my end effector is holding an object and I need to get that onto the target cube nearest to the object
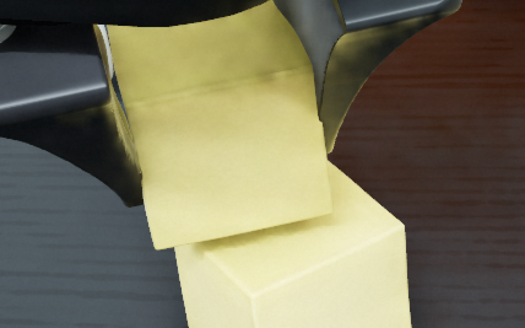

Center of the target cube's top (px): [282, 215]
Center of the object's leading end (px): [230, 177]
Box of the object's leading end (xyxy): [133, 108, 334, 253]
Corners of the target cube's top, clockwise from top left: [164, 208], [311, 142], [406, 222], [250, 298]
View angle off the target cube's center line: 53°
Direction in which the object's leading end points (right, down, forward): [0.12, 0.74, 0.66]
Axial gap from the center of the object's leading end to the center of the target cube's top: 7 mm
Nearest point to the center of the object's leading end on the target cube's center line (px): [278, 187]
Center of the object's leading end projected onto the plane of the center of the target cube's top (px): [235, 205]
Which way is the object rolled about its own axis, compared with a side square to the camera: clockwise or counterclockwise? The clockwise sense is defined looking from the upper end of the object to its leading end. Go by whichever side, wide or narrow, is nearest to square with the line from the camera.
Counterclockwise
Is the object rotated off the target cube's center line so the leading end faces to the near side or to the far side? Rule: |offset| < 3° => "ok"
Far side
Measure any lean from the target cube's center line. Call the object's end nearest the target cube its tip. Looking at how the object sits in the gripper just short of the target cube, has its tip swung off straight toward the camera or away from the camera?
Its tip has swung 5° away from the camera.
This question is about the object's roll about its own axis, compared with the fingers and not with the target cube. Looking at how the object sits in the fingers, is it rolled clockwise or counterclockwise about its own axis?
Clockwise
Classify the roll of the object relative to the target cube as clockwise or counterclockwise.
Clockwise
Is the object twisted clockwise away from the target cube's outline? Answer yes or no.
Yes
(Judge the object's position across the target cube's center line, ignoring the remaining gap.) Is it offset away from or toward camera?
Away
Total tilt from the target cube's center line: 5°
